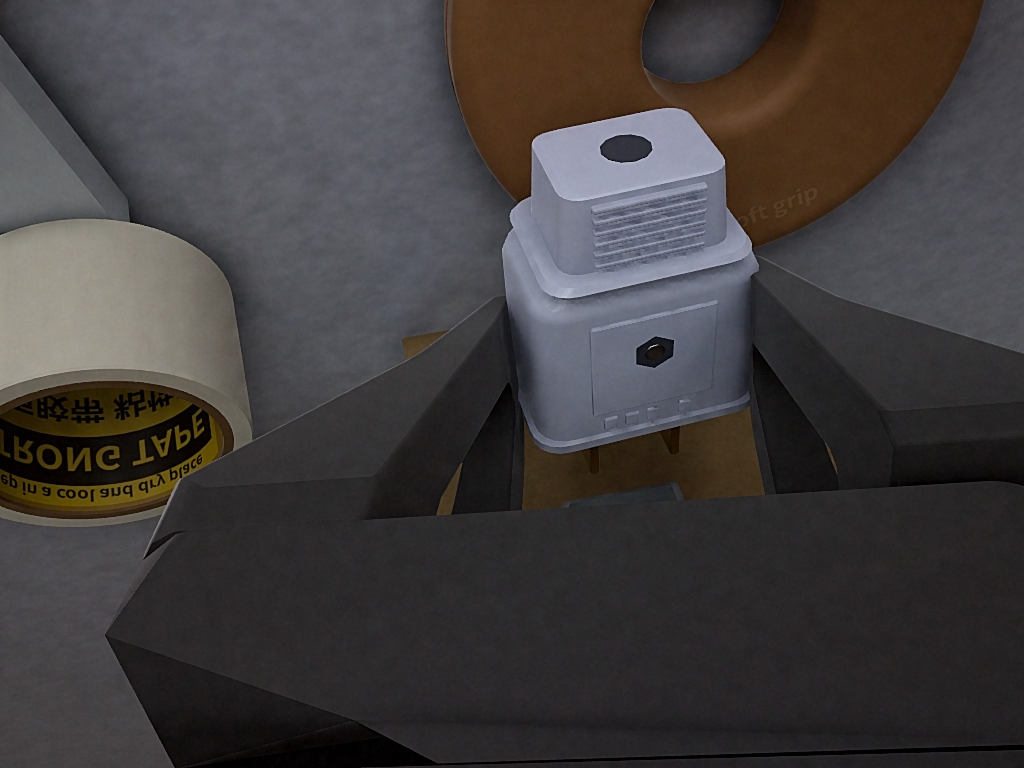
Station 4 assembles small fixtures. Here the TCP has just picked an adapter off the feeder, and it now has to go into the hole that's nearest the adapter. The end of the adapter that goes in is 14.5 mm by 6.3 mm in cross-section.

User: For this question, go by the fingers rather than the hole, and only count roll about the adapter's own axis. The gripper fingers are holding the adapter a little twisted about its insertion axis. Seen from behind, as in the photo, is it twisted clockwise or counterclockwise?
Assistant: Counterclockwise
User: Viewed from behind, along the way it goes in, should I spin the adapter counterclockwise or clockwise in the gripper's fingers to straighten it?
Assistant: clockwise
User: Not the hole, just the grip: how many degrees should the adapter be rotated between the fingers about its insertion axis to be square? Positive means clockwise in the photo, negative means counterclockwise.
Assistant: 16°
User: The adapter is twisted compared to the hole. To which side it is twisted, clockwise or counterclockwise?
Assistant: Counterclockwise
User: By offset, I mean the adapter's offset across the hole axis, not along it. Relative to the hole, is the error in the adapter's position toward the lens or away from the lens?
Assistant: Away from the lens
